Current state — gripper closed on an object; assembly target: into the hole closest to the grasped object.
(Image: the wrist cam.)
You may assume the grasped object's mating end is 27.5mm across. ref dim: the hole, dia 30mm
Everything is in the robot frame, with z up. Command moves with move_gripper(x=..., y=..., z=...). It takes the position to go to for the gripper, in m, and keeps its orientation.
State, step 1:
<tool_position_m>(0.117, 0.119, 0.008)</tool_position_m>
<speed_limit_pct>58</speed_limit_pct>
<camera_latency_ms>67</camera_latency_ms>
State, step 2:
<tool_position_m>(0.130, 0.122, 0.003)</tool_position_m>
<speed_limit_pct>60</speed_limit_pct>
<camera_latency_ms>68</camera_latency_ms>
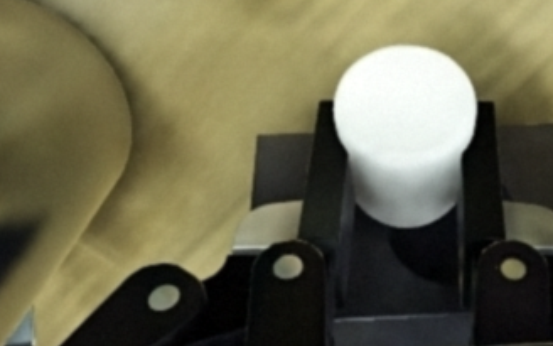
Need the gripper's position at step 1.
(0.117, 0.119, 0.008)

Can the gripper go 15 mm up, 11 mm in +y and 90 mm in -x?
move_gripper(x=0.040, y=0.133, z=0.018)
